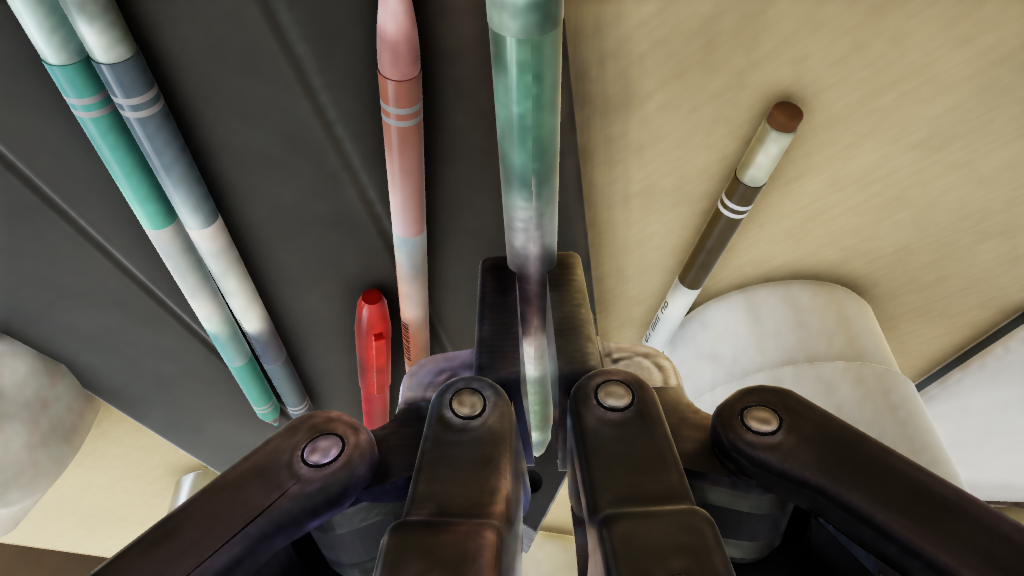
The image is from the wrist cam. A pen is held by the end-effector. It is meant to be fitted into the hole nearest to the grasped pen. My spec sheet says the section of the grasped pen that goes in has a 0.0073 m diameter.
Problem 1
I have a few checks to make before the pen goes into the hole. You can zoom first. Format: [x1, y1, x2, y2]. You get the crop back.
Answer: [490, 410, 590, 510]
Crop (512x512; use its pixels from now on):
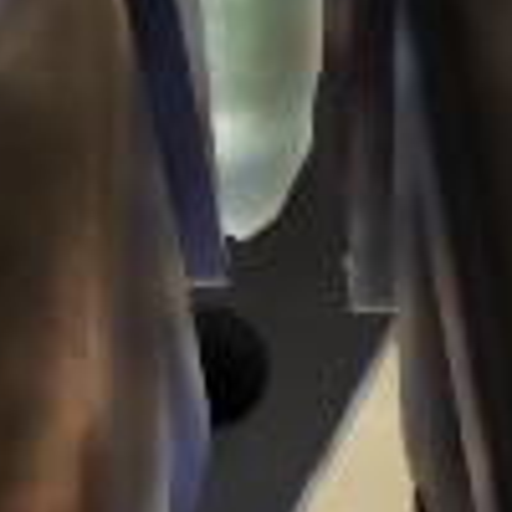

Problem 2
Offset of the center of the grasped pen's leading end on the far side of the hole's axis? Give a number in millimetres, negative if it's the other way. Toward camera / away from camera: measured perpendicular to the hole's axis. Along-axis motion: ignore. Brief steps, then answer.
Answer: Leading end at (241,227), hole at (209,365)
Gap along the axis ≈ 17.4 mm
Pushed straight in, it lands at (211,325)
Its miss has a component of 38.4 px away from the camera
Scale that way ≈ 14.61 px/mm
Offset = 38.4 / 14.61 = 2.6 mm
So: 2.6

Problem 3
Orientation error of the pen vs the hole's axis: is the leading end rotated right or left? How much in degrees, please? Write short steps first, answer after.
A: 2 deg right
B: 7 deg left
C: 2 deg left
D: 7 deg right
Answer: Leading end at (241,227)
30 mm back along its center line: (235,26)
If it were straight, that would be at (304,23)
The difference has a component of 64.1 px left
At about 18.33 px/mm, that's 64.1 / 18.33 = 3.5 mm
Its rear end leans asin(3.5 / 30) = 7° that way, so its leading end points right
So: D

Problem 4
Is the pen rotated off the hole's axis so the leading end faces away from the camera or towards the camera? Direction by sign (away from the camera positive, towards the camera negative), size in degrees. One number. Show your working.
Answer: Leading end at (241,227)
30 mm back along its center line: (235,26)
If it were straight, that would be at (304,23)
The difference has a component of 22.8 px towards the camera
At about 16.66 px/mm, that's 22.8 / 16.66 = 1.4 mm
Its rear end leans asin(1.4 / 30) = 3° that way, so its leading end points away from the camera
So: 3

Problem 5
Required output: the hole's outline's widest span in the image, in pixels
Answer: 124 px

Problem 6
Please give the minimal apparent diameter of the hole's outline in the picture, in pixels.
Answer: 117 px

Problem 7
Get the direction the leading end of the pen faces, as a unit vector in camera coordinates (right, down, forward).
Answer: [0.04, 0.59, 0.81]

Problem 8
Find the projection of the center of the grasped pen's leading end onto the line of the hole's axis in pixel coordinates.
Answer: (239,269)
